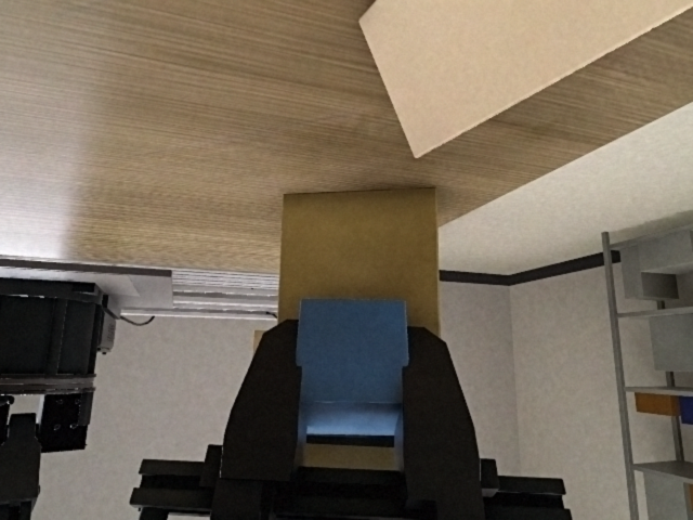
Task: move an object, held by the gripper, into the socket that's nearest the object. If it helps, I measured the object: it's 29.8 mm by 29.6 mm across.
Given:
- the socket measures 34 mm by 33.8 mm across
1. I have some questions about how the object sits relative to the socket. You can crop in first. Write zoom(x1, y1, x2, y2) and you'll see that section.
zoom(290, 280, 500, 490)
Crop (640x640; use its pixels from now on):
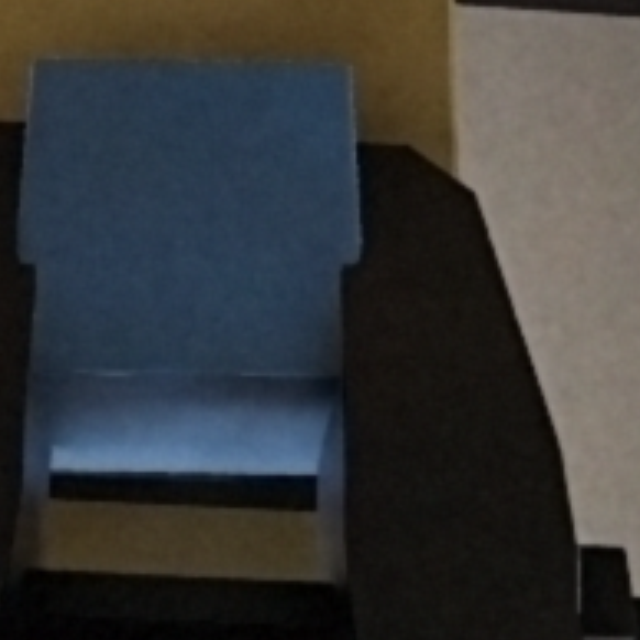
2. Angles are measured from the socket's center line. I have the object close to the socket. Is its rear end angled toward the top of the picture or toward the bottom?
Top
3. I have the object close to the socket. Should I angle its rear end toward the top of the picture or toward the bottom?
Bottom
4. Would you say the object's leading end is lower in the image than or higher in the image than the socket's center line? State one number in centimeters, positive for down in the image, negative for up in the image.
+0.03
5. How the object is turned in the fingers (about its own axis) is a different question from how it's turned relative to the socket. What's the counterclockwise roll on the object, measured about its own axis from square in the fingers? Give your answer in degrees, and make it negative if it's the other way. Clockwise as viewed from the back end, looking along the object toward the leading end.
+1.4
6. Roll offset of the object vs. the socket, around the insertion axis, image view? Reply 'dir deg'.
ccw 1.8
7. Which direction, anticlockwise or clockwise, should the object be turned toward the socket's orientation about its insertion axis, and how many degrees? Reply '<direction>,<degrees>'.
clockwise,1.8
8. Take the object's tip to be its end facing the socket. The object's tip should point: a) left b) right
b
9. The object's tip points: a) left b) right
a
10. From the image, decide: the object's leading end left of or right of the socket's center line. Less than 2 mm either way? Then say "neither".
right
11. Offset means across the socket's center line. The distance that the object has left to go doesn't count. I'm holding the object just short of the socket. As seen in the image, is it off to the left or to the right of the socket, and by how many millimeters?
To the right, 3.7 mm
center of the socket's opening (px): (167, 319)
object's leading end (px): (186, 327)
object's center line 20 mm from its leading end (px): (188, 252)
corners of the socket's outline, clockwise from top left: (26, 165), (320, 167), (321, 486), (14, 472)
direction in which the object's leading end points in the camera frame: [0.00, 0.57, 0.82]
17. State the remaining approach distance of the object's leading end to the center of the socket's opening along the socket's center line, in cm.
Hard to tell when looking along the axis: about 0.00 to 1.30 cm. A look from the side would settle it.
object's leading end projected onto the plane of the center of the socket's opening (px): (200, 322)
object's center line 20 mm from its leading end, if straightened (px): (150, 339)
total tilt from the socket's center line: 24.7 deg
